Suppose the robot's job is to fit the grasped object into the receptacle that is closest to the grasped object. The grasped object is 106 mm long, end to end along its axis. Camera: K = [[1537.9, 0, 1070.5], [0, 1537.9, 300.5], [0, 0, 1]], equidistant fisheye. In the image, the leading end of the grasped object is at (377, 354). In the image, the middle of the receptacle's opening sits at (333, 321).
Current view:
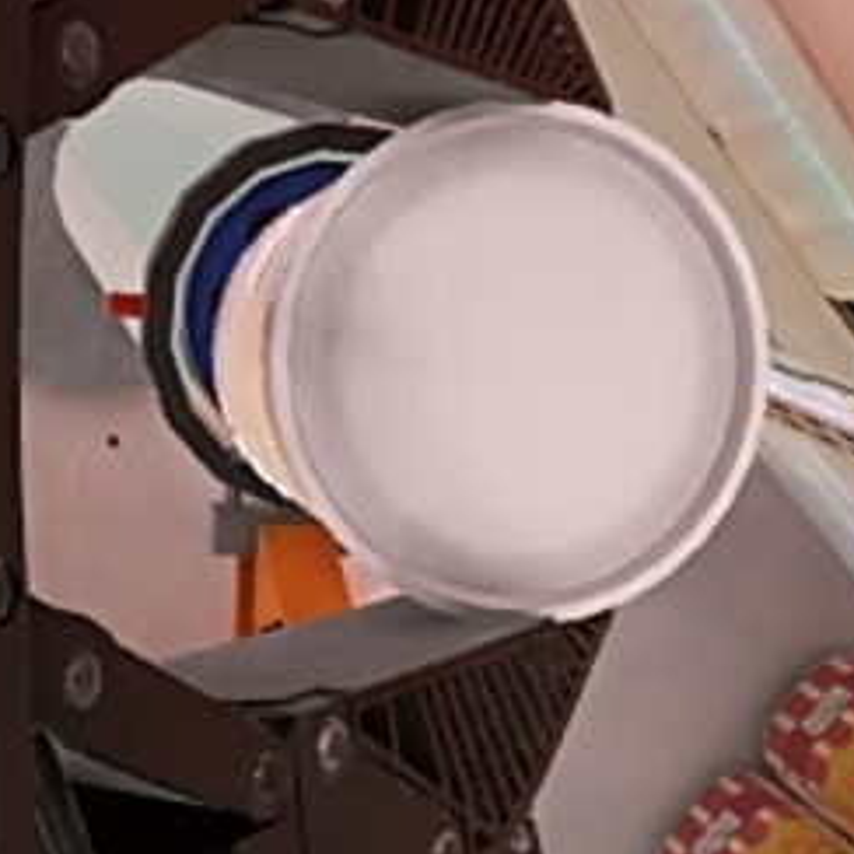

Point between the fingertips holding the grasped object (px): (535, 360)
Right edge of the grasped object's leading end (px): (534, 326)
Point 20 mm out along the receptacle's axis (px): (360, 341)
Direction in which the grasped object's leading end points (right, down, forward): [-0.58, 0.02, 0.81]
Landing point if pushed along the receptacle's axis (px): (336, 323)
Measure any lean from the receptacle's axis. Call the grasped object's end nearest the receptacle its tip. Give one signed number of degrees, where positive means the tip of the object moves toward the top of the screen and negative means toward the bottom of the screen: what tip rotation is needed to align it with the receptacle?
12
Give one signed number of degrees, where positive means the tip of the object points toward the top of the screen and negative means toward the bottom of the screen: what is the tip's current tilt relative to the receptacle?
-12
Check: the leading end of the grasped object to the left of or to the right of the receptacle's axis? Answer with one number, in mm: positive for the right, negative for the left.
0
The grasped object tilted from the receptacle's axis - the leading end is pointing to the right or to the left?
Right
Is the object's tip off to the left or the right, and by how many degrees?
The right, 5°
